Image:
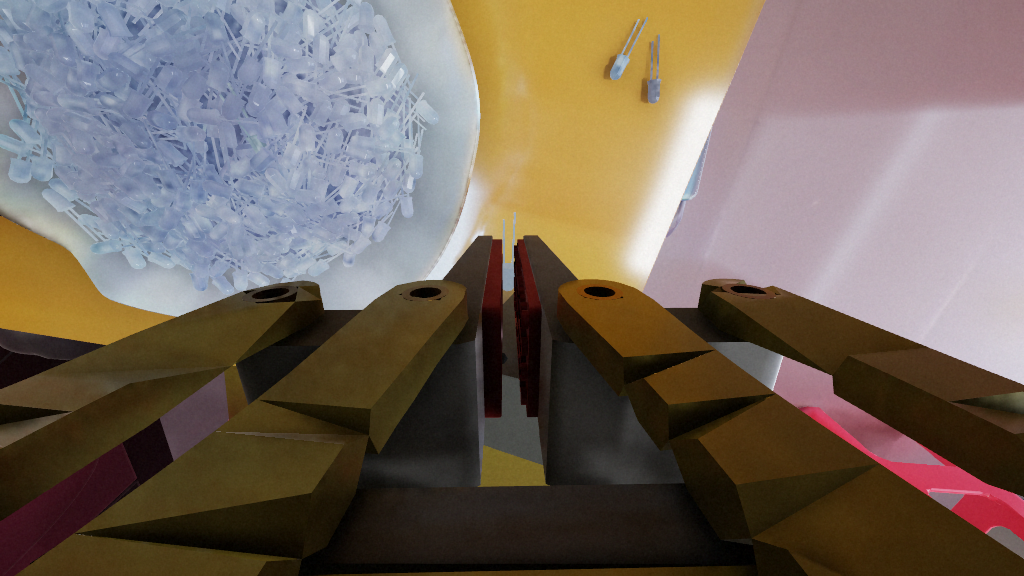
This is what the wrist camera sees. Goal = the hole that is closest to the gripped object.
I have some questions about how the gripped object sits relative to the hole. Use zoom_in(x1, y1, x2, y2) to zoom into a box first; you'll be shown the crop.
zoom_in(390, 220, 620, 450)
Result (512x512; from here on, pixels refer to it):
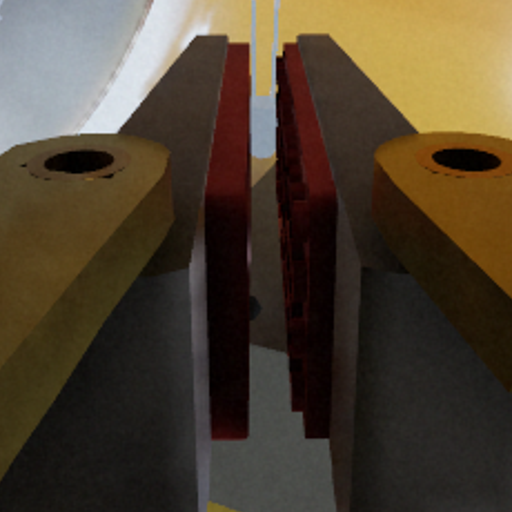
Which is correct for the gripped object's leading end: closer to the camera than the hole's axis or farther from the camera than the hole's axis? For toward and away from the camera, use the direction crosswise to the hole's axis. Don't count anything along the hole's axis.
Closer
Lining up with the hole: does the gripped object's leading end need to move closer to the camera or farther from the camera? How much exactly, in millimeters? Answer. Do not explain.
Farther, 5 mm
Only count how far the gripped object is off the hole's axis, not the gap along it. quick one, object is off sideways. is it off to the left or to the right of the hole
to the right
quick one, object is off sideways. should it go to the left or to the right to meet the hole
to the left
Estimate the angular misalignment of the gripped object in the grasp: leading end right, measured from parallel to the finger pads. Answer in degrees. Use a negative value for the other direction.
-1.7
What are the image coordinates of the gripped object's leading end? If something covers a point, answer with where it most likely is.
(261,157)
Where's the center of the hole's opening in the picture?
(234,307)
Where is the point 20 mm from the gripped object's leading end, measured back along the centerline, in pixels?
(265,21)
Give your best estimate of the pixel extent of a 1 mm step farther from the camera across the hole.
3.5
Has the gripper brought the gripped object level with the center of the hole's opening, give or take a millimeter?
No
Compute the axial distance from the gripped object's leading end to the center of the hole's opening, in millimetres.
29 mm
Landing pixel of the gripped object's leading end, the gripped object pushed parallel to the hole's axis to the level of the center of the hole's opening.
(258,325)
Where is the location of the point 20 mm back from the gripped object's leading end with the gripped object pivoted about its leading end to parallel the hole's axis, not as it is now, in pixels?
(264,21)
